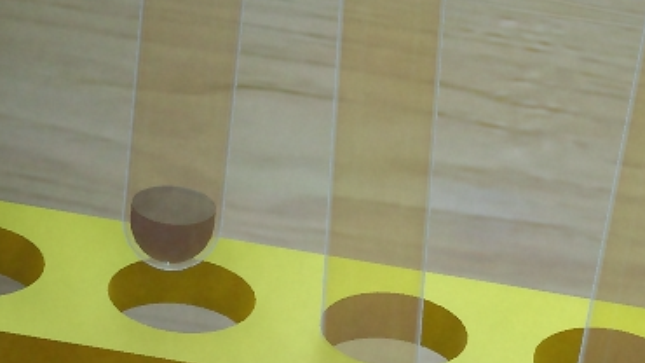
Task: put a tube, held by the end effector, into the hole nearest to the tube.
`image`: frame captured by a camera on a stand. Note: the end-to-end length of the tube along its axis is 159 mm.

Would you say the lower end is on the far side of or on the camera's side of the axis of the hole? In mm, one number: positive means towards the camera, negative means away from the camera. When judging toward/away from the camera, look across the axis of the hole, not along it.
-2.1
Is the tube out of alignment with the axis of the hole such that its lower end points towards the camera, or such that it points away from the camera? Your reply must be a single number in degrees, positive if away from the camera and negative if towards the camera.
-2
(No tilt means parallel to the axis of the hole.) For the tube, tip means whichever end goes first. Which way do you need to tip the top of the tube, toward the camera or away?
toward
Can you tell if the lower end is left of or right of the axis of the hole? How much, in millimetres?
2.4 mm left
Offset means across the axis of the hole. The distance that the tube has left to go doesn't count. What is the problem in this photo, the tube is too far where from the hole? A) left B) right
A
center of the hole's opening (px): (181, 294)
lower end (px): (168, 264)
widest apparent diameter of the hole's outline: 147 px
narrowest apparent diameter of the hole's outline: 75 px
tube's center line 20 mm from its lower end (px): (179, 145)
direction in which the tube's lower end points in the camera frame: [-0.11, 0.89, 0.45]
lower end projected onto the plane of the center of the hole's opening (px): (166, 286)
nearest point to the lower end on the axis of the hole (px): (184, 273)
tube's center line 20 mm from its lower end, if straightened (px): (180, 147)
